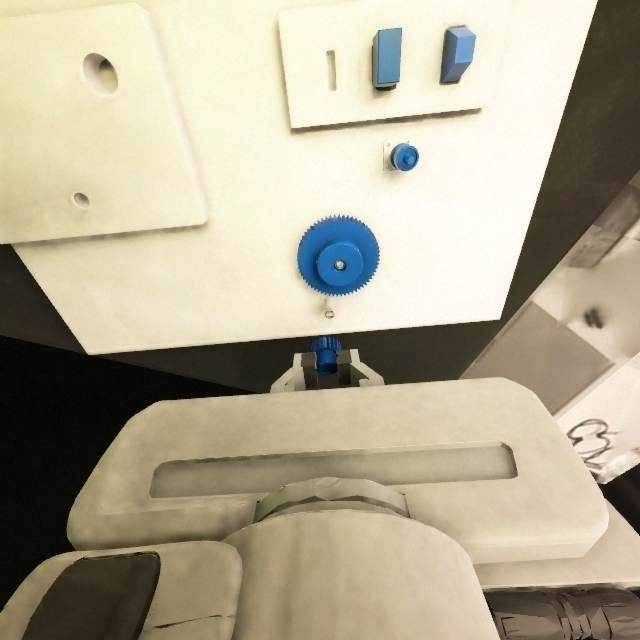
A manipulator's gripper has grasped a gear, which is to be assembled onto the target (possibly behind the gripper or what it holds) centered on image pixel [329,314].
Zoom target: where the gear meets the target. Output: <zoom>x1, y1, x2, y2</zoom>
<zoom>290, 280, 390, 380</zoom>
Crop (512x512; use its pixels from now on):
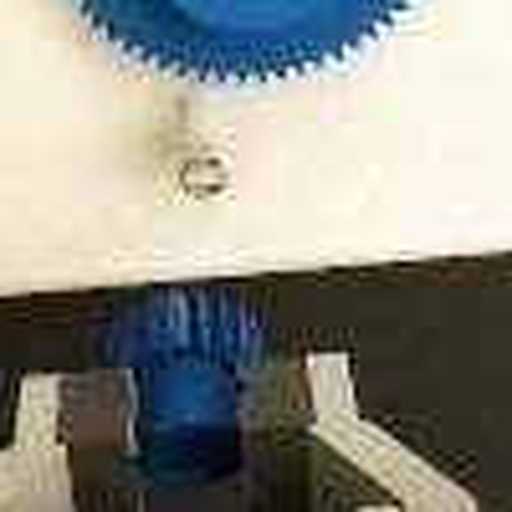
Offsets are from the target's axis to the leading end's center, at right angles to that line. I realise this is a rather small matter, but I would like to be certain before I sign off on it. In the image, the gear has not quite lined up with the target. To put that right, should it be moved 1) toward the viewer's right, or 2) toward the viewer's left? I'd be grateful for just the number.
1
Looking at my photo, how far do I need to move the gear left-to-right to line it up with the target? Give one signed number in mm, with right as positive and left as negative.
+4.9 mm
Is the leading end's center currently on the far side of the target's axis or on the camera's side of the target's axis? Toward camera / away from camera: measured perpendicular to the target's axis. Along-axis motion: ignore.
far side
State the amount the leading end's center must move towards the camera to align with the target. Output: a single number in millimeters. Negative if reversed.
9.0
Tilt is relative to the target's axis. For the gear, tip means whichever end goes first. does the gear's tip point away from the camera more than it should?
no
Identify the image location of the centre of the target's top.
(204, 178)
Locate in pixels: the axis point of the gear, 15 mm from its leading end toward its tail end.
(188, 421)
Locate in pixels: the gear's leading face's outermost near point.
(179, 286)
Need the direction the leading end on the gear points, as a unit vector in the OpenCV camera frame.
[-0.03, -0.68, 0.73]
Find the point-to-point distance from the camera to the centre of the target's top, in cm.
23.2 cm
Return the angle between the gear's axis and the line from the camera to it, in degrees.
48
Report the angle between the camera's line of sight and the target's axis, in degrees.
33
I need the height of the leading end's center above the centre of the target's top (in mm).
27.7
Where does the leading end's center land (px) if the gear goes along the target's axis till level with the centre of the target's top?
(176, 228)
